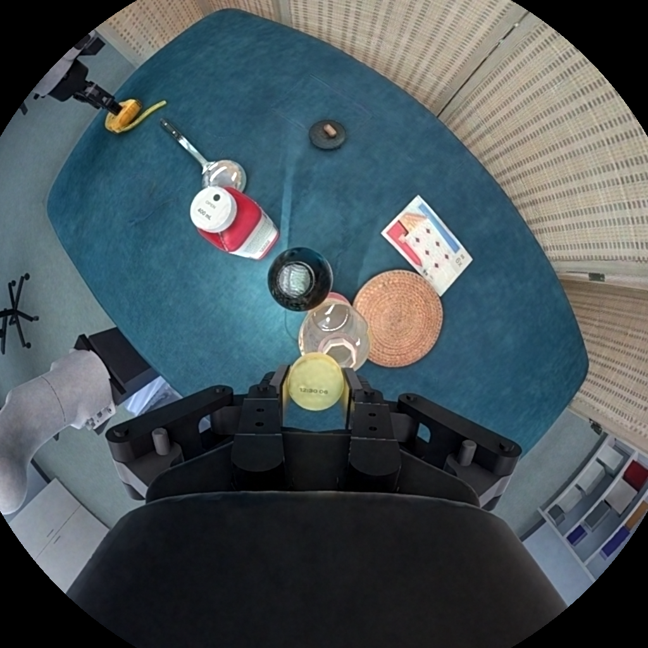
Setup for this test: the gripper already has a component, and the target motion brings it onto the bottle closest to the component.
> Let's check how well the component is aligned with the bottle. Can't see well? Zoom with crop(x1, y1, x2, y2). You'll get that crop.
crop(250, 300, 380, 430)
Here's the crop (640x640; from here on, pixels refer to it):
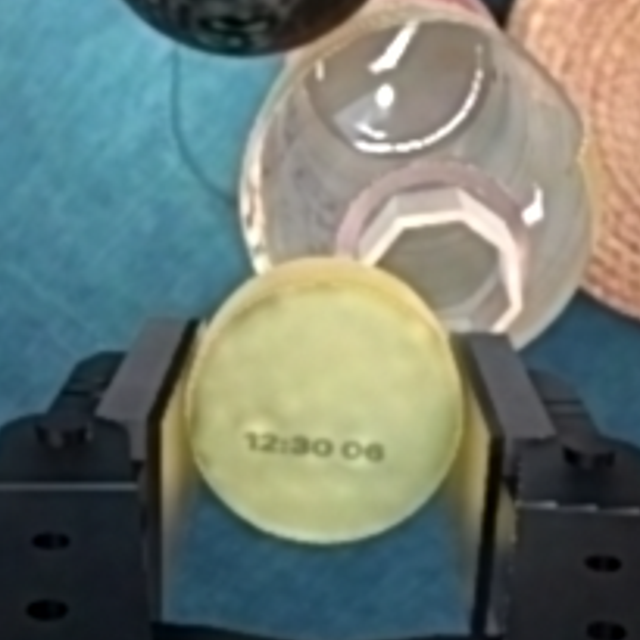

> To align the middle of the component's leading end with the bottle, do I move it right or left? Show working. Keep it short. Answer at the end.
Leading end at (325, 379), bottle at (440, 289)
Gap along the axis ≈ 36.4 mm
Pushed straight on, it lands at (329, 284)
Its miss has a component of 110.1 px left
Scale that way ≈ 6.79 px/mm
Offset = 110.1 / 6.79 = 16.2 mm
Answer: Right

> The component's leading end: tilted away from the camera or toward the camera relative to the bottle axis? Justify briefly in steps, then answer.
Leading end at (325, 379)
10 mm back along its center line: (324, 400)
If it were straight, that would be at (323, 413)
The difference has a component of 12.1 px toward the camera
At about 8.04 px/mm, that's 12.1 / 8.04 = 1.5 mm
Its back end leans asin(1.5 / 10) = 9° that way, so its leading end points away from the camera
Answer: Away

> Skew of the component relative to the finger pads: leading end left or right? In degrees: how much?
0°

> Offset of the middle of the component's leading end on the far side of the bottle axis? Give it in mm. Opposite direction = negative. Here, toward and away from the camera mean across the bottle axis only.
-2.2

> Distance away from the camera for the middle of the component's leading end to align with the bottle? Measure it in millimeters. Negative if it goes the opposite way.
2.2

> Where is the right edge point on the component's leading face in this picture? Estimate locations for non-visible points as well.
(450, 367)

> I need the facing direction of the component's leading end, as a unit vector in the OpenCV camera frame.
[-0.03, -0.04, 1.00]

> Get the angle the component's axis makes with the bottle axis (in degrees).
9°

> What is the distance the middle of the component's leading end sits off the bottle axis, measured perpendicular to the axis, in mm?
16.4 mm
